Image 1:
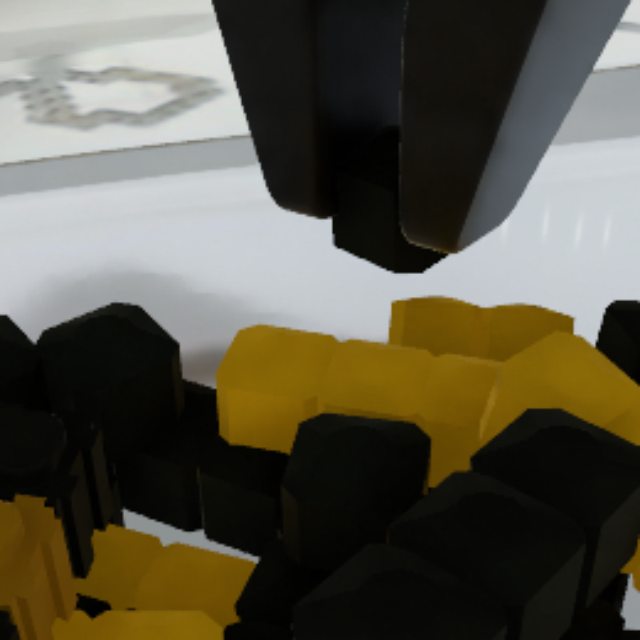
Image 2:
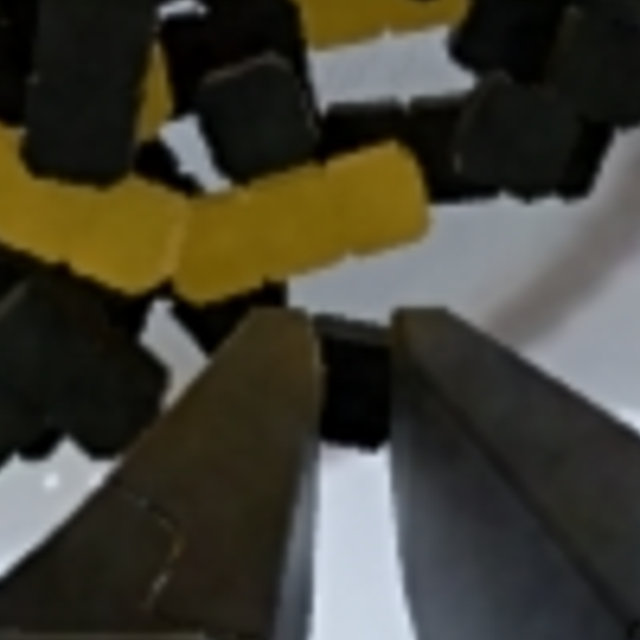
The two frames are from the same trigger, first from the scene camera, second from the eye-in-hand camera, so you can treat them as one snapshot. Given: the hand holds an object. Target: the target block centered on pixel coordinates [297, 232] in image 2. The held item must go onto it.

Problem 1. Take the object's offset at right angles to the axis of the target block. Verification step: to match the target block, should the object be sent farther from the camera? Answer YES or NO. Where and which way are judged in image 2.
NO
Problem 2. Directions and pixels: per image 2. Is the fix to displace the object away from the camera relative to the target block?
No
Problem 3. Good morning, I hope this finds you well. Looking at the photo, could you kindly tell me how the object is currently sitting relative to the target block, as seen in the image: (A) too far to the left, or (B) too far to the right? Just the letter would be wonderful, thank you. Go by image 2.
B
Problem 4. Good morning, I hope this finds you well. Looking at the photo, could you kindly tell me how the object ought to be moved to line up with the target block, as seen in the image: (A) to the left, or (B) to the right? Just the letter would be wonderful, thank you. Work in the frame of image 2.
A
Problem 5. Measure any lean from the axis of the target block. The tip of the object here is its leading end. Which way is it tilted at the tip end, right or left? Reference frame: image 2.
left
